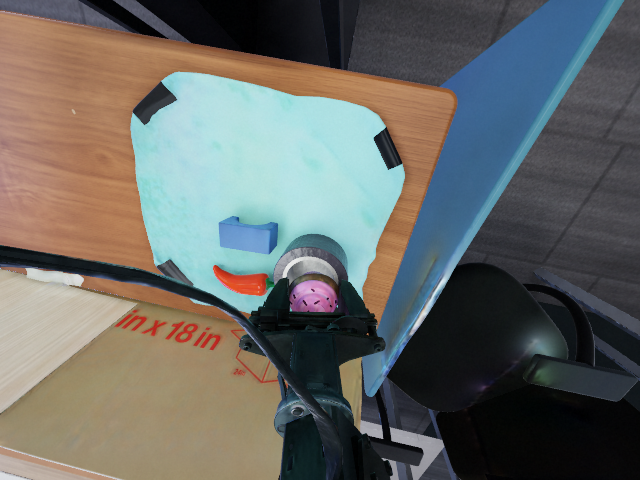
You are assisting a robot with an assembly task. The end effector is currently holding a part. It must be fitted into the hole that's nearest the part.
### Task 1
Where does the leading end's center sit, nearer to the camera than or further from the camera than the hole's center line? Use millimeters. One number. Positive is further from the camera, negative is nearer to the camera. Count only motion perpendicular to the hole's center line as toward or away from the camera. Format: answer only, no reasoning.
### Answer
-2
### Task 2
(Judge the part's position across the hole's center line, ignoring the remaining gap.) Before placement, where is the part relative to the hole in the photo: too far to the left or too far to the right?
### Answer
It's too far to the right.
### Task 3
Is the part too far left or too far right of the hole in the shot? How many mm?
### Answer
Right, 4 mm
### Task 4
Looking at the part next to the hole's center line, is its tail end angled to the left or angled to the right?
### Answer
right
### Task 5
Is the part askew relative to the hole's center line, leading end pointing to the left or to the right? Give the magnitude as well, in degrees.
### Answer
left, 9 deg
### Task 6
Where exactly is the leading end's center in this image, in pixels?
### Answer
(313, 282)
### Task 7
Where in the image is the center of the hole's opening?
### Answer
(310, 281)
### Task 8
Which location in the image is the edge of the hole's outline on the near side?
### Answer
(315, 260)
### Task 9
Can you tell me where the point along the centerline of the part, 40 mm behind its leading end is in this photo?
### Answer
(313, 308)
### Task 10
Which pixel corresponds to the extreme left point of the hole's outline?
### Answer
(286, 275)
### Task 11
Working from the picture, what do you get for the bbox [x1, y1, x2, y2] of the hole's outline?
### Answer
[286, 260, 334, 302]
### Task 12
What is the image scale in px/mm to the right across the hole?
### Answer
0.9
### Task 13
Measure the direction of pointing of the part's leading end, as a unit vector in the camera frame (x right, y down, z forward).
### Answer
[-0.04, -0.37, 0.93]
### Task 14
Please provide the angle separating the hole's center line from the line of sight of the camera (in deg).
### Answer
35 deg
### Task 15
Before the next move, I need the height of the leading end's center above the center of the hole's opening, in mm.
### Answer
3 mm
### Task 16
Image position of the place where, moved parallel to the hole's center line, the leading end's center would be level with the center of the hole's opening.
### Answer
(313, 281)
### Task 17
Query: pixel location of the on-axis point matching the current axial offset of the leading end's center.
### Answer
(309, 283)
